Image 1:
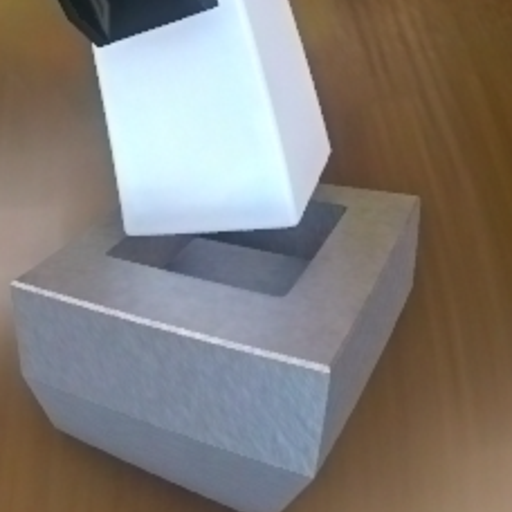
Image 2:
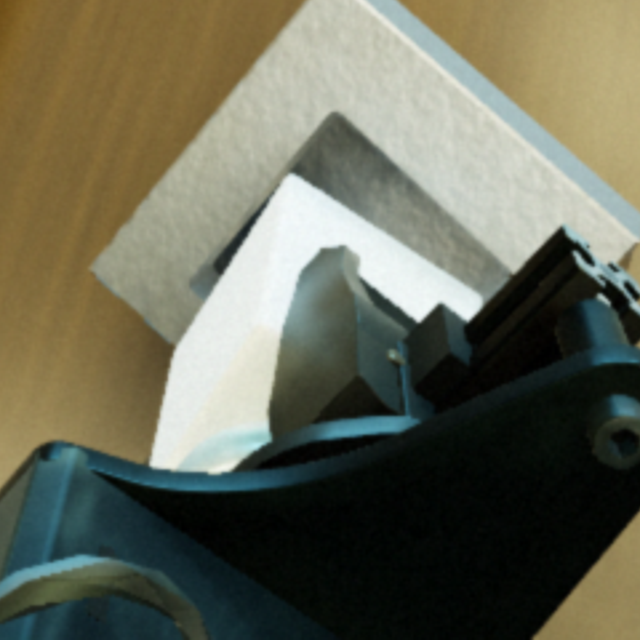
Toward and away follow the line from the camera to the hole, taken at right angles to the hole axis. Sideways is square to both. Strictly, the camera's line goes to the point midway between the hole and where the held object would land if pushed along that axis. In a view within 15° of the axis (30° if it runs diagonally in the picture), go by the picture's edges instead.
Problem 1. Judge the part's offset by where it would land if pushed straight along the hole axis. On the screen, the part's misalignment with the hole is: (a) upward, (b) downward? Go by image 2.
(b) downward
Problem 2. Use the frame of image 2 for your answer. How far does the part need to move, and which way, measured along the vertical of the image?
6.2 mm toward the top
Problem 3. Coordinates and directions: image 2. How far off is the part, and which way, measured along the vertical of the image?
6.2 mm toward the bottom
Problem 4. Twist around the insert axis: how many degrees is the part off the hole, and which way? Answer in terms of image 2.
7.4°, counterclockwise
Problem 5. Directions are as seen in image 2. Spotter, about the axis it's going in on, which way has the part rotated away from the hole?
Counterclockwise
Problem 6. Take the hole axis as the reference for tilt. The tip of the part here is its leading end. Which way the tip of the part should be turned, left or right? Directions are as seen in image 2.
It should be turned to the right.
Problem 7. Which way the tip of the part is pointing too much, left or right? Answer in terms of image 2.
It points too much to the left.
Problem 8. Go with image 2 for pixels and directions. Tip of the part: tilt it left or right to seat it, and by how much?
Right by 9.1°
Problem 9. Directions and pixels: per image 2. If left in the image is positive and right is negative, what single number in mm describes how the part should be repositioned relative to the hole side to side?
-2.2 mm
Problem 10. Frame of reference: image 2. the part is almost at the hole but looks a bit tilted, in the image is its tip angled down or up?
its tip is angled up.
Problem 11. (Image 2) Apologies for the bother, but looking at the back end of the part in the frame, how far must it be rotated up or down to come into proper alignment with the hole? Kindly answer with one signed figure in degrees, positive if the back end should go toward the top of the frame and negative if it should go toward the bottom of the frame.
+5.3°
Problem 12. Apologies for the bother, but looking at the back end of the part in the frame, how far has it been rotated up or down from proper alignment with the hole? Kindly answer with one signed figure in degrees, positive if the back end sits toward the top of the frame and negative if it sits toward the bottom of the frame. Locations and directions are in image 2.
-5.3°
